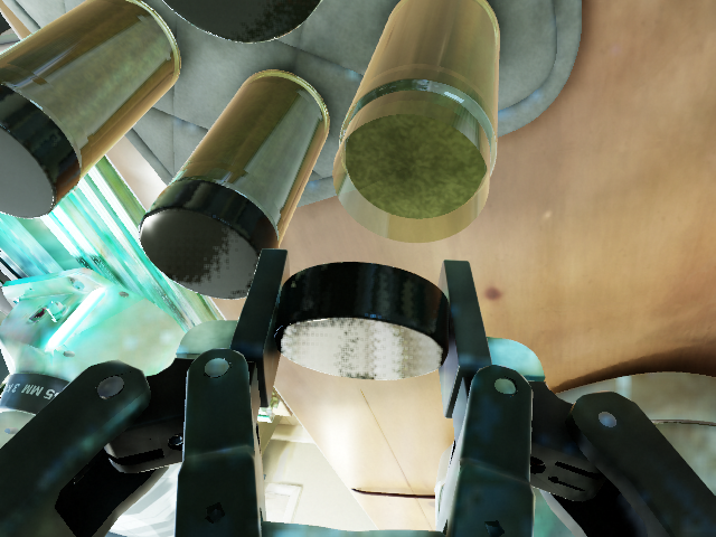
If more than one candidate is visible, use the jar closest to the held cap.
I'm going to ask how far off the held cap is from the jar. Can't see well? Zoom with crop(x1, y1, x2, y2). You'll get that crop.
crop(200, 50, 580, 430)
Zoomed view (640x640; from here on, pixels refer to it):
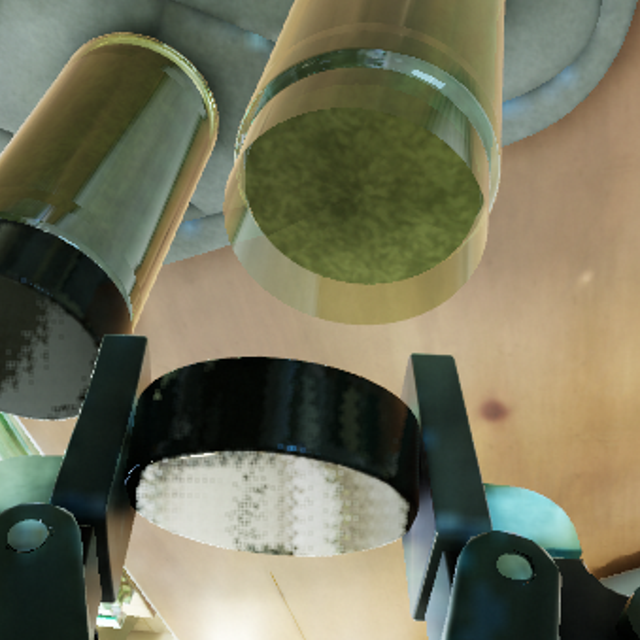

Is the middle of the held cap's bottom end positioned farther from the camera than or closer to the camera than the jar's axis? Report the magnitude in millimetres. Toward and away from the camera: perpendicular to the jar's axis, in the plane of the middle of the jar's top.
farther, 24.6 mm

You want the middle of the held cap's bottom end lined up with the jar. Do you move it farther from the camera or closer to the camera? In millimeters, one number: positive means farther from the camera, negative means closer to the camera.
-24.6
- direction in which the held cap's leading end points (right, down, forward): [0.10, -0.86, 0.50]
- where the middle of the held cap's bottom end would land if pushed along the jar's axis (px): [308, 300]
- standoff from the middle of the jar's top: 30.1 mm
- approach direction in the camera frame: [0.20, -0.72, 0.67]
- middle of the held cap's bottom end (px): [276, 428]

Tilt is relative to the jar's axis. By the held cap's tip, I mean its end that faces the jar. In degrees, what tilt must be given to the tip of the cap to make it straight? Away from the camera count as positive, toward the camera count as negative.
+12°
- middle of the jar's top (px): [358, 194]

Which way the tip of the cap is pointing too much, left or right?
It points too much to the left.
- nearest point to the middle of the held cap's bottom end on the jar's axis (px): [331, 324]
